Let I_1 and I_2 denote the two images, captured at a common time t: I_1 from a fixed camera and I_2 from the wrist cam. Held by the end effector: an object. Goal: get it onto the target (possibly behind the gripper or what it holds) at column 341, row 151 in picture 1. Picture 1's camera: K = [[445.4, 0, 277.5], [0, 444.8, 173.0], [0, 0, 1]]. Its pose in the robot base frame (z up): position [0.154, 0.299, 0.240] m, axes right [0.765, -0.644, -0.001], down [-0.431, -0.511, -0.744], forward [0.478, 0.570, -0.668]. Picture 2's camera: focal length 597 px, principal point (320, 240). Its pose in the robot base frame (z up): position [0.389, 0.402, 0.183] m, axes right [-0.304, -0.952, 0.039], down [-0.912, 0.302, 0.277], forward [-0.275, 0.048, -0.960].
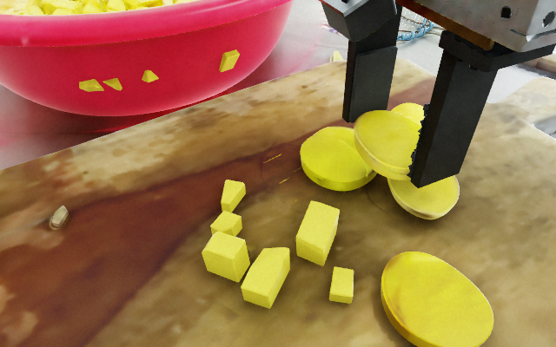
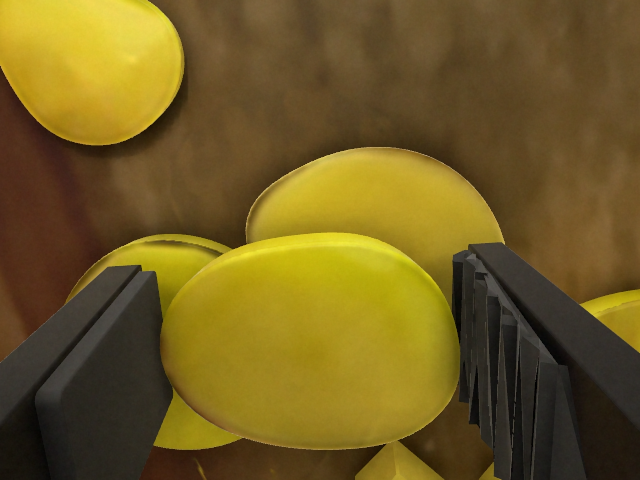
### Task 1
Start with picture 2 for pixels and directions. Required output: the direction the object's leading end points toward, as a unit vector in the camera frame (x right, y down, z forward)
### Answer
[-0.03, -0.28, 0.96]

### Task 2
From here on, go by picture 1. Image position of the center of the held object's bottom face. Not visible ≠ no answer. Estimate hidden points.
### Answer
(390, 150)

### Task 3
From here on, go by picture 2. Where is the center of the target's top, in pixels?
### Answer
(179, 352)

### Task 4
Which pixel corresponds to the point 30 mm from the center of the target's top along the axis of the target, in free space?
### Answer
(150, 424)

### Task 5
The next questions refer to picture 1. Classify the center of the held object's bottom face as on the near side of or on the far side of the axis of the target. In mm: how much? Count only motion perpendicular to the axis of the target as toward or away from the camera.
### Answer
Near side, 16 mm

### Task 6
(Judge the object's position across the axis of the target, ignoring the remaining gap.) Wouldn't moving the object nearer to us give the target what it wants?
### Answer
No

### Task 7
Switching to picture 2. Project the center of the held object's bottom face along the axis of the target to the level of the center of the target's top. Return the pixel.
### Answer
(308, 294)

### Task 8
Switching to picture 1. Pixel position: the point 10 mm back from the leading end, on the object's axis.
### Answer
(393, 136)

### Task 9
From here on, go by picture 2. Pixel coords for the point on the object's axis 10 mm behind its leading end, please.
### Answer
(311, 352)

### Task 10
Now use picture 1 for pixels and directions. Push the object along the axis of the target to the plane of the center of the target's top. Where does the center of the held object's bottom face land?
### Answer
(385, 174)

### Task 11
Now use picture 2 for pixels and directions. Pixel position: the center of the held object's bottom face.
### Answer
(311, 329)

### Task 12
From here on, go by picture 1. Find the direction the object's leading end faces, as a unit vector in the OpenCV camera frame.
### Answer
[0.01, 0.75, 0.66]

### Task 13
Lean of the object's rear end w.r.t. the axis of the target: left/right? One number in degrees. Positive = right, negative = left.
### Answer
0

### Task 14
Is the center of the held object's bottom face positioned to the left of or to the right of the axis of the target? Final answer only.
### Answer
Right

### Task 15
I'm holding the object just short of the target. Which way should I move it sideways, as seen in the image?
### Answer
Left.

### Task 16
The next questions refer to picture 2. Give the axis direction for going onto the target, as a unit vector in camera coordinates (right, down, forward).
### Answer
[-0.04, -0.28, 0.96]

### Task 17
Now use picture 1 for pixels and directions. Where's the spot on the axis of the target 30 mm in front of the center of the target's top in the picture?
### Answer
(345, 114)

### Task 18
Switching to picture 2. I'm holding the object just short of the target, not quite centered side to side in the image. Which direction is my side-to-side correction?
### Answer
Leftward.
